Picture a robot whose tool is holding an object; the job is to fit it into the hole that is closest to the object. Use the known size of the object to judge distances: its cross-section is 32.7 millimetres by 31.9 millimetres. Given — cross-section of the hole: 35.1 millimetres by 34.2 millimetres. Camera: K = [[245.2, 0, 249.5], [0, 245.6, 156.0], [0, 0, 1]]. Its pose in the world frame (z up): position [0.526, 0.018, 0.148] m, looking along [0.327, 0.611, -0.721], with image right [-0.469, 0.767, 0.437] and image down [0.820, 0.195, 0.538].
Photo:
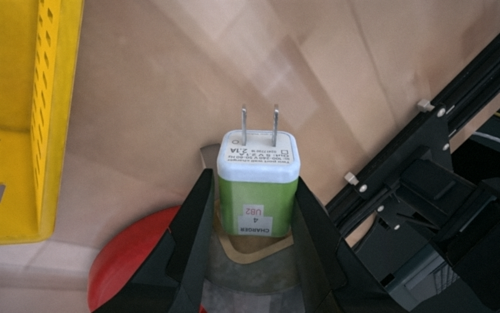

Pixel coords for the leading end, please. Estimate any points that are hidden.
[256, 213]
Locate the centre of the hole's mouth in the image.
[256, 217]
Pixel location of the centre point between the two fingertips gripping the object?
[257, 183]
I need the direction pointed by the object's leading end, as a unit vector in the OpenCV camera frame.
[-0.01, 0.84, 0.54]
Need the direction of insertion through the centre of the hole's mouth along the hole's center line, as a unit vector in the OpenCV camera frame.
[0.00, 0.80, 0.60]
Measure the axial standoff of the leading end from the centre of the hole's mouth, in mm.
3.6
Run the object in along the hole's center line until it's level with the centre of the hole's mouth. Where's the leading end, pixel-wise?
[256, 217]
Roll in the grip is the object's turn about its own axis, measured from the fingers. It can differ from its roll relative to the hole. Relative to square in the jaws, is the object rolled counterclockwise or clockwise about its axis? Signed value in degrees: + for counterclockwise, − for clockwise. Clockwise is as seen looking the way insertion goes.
-1
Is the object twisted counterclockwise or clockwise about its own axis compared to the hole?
clockwise
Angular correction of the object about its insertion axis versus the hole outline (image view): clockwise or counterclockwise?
counterclockwise
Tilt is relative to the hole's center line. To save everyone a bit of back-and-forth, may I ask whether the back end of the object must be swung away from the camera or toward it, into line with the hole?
Toward
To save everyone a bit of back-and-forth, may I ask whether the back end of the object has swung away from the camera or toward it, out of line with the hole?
Away
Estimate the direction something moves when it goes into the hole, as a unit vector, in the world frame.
[0.85, 0.52, 0.00]
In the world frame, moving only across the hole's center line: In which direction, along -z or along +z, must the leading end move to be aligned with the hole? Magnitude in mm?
0.1 mm -z
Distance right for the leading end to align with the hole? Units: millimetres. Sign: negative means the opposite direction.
-0.1
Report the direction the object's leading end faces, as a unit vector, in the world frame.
[0.87, 0.49, 0.05]
